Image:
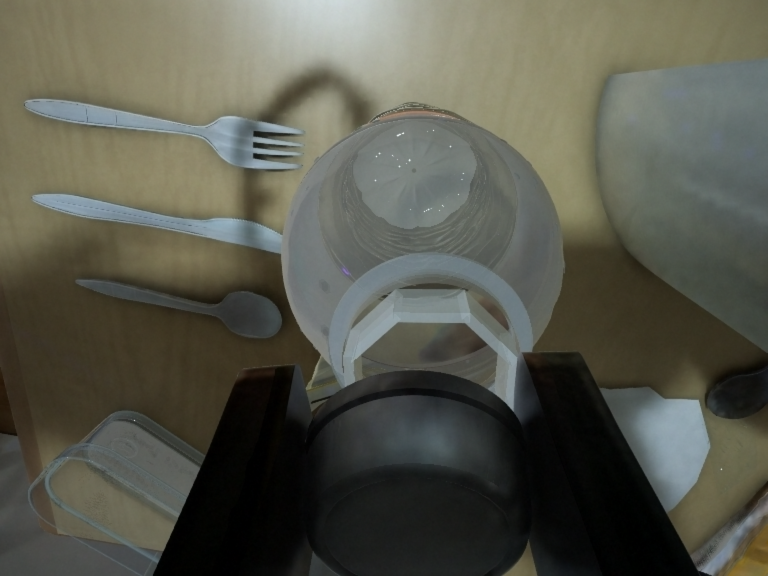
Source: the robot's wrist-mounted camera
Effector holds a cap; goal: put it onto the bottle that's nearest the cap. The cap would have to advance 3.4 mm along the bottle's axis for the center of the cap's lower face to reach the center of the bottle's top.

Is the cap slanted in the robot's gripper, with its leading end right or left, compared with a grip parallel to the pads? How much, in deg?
right, 1 degree
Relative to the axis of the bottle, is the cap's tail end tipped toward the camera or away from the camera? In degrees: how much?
away, 5 degrees
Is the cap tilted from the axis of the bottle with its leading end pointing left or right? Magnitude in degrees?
0 degrees
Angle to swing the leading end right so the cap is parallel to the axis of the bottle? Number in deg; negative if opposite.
0
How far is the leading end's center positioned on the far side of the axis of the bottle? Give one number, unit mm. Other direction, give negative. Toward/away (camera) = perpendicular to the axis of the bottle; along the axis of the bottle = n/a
8
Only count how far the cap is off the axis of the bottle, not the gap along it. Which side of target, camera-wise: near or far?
Far.
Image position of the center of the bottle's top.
[430, 389]
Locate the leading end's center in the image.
[414, 456]
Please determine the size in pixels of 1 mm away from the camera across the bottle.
6.1
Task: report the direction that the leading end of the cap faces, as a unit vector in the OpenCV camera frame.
[0.05, -0.48, 0.87]
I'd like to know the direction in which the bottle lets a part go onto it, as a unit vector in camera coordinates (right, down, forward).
[0.06, -0.41, 0.91]
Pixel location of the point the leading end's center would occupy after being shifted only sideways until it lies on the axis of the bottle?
[431, 406]
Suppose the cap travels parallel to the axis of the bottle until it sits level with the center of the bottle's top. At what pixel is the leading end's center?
[414, 438]
